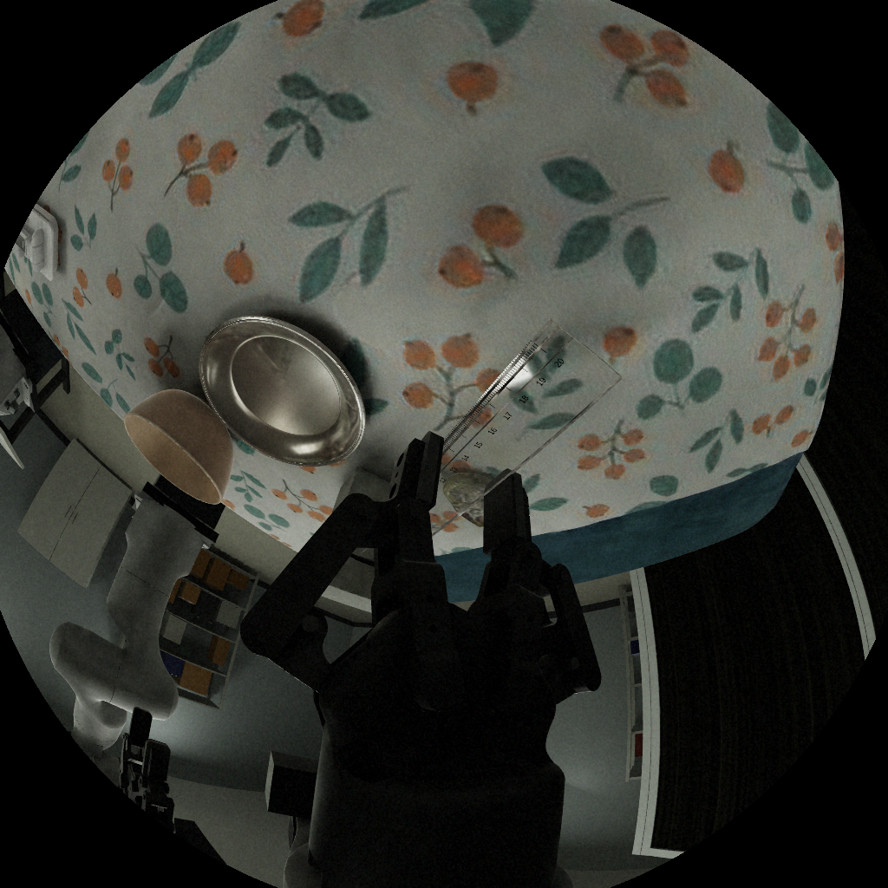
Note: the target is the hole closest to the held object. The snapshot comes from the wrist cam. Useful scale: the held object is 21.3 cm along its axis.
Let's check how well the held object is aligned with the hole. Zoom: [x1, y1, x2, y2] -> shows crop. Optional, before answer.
[310, 510, 410, 610]
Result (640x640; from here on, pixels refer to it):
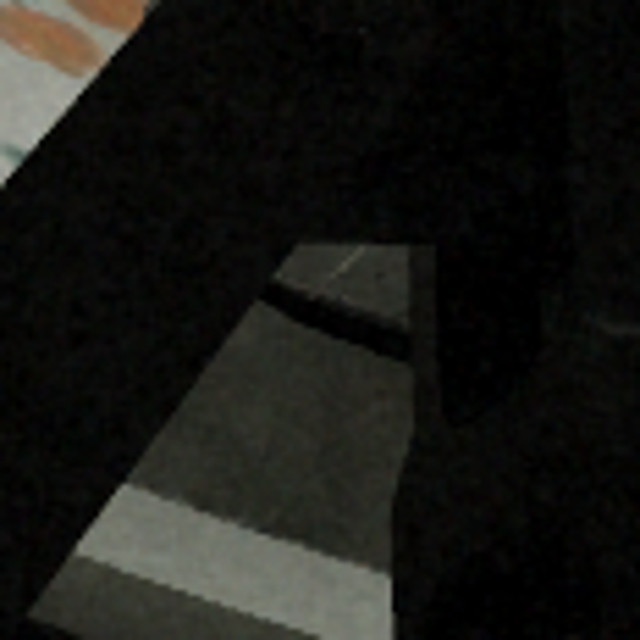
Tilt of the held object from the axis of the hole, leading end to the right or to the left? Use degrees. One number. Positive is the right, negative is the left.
+5
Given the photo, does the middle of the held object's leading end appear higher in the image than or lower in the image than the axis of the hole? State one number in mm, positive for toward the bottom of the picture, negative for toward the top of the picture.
0
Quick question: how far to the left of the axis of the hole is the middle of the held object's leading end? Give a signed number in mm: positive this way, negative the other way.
0
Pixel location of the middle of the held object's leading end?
(380, 319)
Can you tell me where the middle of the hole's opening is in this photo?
(368, 329)
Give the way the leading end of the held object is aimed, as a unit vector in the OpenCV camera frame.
[-0.50, 0.57, 0.65]
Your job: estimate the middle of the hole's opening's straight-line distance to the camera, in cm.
26.5 cm
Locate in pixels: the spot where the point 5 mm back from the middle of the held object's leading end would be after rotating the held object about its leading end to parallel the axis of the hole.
(396, 309)
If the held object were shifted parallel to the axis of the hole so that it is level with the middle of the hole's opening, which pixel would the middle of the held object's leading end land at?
(366, 327)
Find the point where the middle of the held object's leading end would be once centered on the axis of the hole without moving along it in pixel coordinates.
(382, 321)
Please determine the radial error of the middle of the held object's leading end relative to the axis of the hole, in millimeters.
0
